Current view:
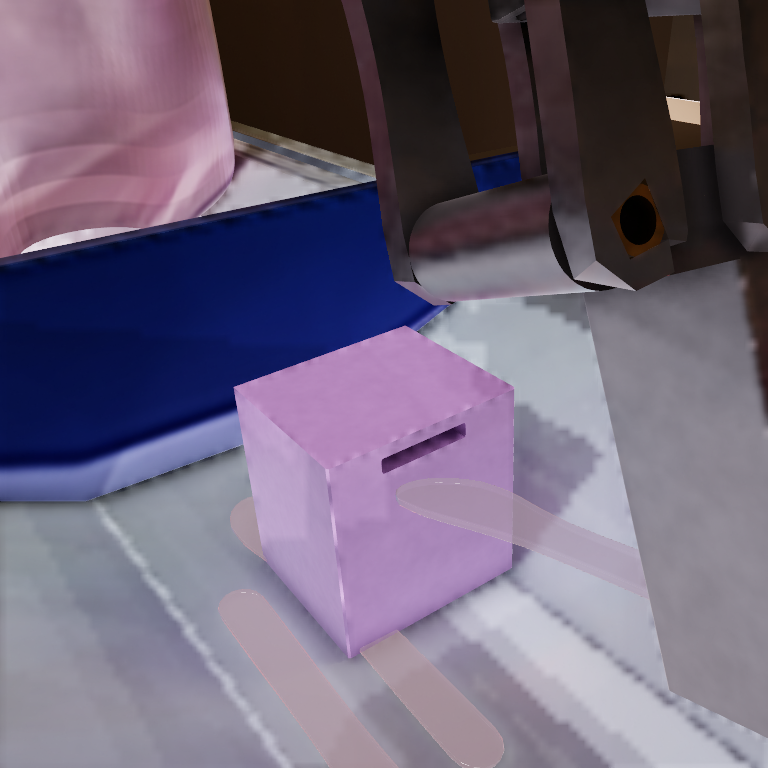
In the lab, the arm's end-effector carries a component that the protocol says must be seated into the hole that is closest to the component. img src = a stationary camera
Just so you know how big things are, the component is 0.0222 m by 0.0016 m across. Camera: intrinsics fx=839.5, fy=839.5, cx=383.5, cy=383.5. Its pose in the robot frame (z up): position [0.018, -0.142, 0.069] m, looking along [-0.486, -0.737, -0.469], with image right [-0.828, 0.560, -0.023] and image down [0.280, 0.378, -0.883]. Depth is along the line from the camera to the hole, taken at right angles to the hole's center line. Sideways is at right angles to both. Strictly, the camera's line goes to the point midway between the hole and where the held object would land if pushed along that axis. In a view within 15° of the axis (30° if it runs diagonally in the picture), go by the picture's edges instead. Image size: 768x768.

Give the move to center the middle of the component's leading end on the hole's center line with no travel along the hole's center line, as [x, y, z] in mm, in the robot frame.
[-7.1, 0.0, 3.6]
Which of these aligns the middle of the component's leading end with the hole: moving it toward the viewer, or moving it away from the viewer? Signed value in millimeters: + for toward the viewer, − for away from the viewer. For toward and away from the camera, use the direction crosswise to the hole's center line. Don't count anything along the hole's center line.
-2.0
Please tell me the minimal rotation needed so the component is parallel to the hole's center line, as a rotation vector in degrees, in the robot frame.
[-18, 0, 3]
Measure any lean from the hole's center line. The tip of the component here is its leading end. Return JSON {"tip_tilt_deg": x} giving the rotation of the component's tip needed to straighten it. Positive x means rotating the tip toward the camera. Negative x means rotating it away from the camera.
{"tip_tilt_deg": 16}
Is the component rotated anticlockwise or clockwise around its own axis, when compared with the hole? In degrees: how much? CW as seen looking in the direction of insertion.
Clockwise, 12°
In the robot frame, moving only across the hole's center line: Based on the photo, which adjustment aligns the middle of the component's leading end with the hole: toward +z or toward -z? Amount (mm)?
+z, 3.6 mm
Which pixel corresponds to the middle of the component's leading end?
[416, 483]
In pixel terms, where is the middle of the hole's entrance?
[424, 447]
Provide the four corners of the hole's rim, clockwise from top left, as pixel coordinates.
[381, 459], [465, 422], [465, 436], [382, 474]
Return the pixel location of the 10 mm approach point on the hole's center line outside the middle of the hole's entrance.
[450, 466]
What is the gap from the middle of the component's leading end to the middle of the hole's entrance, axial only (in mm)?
6.4 mm
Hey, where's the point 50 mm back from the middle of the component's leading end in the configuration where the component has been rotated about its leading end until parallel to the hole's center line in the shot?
[575, 608]
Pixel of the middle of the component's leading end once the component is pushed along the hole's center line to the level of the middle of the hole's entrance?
[400, 470]
